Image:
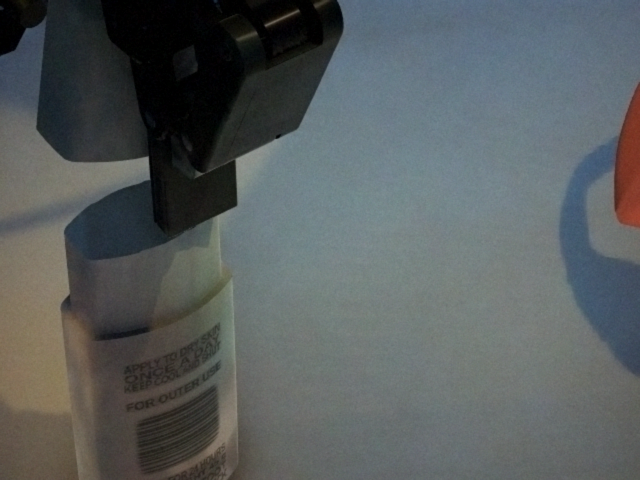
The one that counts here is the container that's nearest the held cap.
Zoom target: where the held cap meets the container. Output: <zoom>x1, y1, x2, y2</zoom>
<zoom>30, 10, 320, 300</zoom>
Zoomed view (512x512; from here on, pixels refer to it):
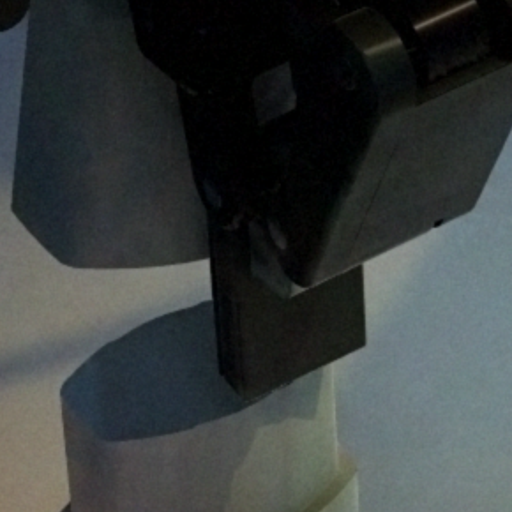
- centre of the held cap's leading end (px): (171, 198)
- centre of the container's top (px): (197, 364)
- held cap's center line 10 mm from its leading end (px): (177, 141)
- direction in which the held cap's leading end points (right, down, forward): [-0.14, 0.78, 0.61]
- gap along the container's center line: 0.0277 m
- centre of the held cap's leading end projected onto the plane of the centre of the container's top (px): (181, 344)
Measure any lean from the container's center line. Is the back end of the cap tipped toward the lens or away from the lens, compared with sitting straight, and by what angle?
Away from the lens, 2.9°
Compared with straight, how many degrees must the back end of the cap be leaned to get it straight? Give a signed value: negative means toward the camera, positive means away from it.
-2.9°
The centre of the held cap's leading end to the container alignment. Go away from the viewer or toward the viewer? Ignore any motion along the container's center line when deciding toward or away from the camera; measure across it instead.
toward
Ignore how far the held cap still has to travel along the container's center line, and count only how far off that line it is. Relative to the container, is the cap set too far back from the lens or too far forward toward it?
Too far back from the lens, 4.6 mm.
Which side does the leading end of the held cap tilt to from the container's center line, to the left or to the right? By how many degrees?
left, 8.3°
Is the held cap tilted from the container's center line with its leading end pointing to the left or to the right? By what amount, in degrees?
left, 8.3°
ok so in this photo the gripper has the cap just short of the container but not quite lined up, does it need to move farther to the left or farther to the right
farther to the right
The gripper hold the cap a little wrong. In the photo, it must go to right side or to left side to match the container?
Right side
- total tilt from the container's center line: 8.8°
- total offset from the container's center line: 0.0051 m
